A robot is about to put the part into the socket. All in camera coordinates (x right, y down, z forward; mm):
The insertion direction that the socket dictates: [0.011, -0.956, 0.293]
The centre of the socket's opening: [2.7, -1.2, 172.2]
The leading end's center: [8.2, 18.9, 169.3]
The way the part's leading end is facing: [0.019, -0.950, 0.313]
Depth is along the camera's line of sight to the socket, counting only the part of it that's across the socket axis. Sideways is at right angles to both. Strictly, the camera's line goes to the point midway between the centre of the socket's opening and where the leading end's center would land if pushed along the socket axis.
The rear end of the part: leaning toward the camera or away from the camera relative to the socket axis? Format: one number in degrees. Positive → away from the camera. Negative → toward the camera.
-1

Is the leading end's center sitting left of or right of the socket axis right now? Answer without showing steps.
right

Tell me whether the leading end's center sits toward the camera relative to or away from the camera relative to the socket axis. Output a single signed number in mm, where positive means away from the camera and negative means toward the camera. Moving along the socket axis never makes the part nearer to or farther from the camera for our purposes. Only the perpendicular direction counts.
+3.3
